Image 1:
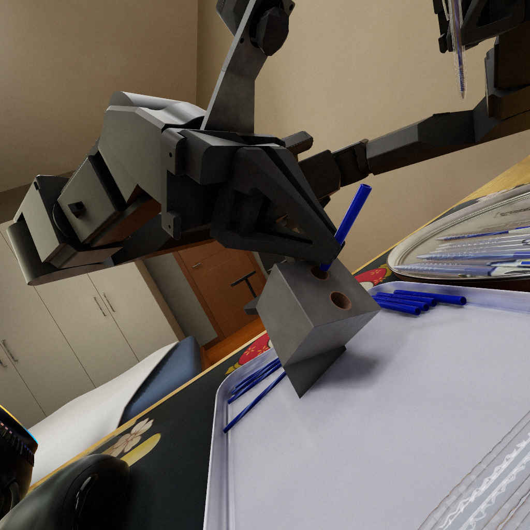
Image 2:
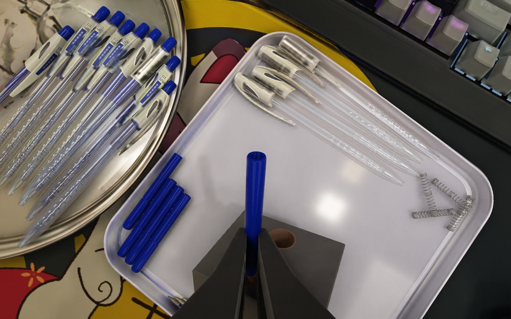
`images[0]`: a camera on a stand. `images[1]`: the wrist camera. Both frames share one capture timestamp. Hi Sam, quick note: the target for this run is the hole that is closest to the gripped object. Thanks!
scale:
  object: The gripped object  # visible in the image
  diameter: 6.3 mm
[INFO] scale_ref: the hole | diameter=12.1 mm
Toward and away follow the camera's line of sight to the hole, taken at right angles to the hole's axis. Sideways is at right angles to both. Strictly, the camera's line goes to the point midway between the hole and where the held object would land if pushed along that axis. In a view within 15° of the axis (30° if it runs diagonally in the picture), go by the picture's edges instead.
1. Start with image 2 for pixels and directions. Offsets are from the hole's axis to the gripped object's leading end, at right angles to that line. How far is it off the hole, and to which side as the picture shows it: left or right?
4.4 mm to the left

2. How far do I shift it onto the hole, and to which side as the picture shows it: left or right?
4.4 mm to the right

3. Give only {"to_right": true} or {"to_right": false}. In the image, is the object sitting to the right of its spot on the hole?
{"to_right": false}

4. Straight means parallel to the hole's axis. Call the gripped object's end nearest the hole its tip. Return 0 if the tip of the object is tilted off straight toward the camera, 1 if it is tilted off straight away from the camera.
1
